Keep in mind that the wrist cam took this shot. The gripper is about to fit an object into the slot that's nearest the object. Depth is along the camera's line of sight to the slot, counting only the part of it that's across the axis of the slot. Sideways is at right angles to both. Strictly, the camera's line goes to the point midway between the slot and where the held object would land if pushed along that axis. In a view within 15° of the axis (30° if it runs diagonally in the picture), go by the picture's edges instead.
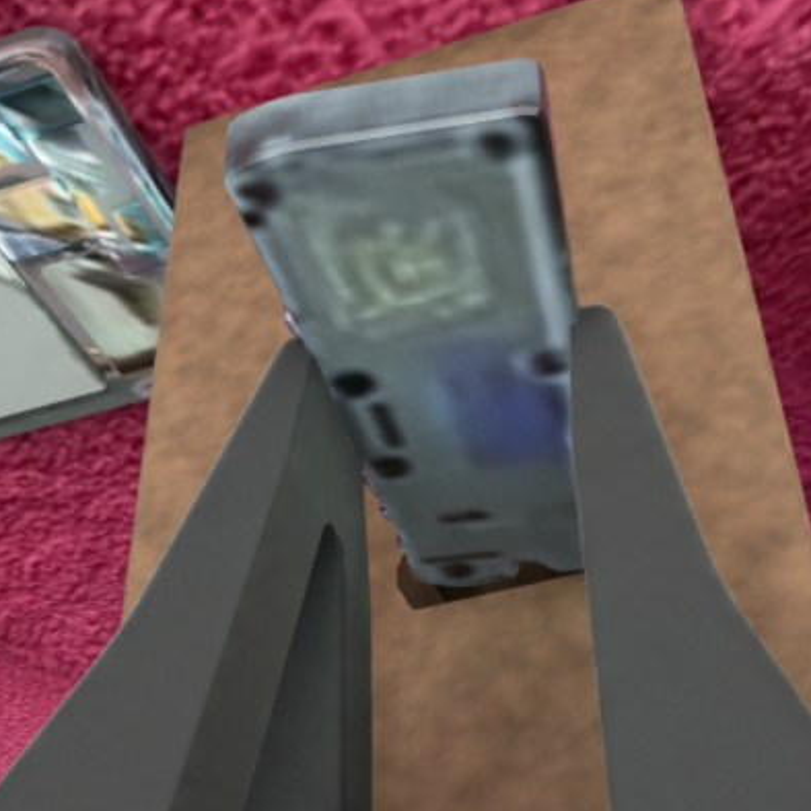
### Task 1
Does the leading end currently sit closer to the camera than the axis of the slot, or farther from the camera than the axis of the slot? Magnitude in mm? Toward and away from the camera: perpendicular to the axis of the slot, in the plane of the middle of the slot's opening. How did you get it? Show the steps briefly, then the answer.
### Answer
Leading end at x=517, y=563, slot at x=515, y=552
Gap along the axis ≈ 0.8 mm
Pushed straight in, it lands at x=519, y=567
Its miss has a component of 14.8 px closer to the camera
Scale that way ≈ 7.53 px/mm
Offset = 14.8 / 7.53 = 2.0 mm
Final answer: Closer, 2.0 mm

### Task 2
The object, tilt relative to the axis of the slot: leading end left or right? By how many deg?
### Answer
Left, 5 deg

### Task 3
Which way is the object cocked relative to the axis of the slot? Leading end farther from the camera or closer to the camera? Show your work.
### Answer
Leading end at x=517, y=563
50 mm back along its center line: x=417, y=263
If it were straight, that would be at x=331, y=220
The difference has a component of 70.2 px closer to the camera
At about 8.29 px/mm, that's 70.2 / 8.29 = 8.5 mm
Its rear end leans asin(8.5 / 50) = 10° that way, so its leading end points farther from the camera
Final answer: Farther

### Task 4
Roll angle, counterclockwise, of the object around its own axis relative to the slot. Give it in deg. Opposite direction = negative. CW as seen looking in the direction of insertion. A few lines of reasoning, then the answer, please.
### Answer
Across its leading end, its midline runs from x=431, y=571 to x=604, y=554
Matched to the slot, that would run from x=431, y=576 to x=603, y=550
So it's rolled about 3° clockwise
Final answer: -3
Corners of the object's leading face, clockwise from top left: x=431, y=552, x=602, y=535, x=605, y=574, x=431, y=591
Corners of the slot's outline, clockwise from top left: x=396, y=546, x=634, y=490, x=644, y=559, x=397, y=613
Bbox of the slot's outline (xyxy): [396, 490, 644, 613]
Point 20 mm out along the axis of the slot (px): x=455, y=439
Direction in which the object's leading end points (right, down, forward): [0.19, 0.49, 0.85]
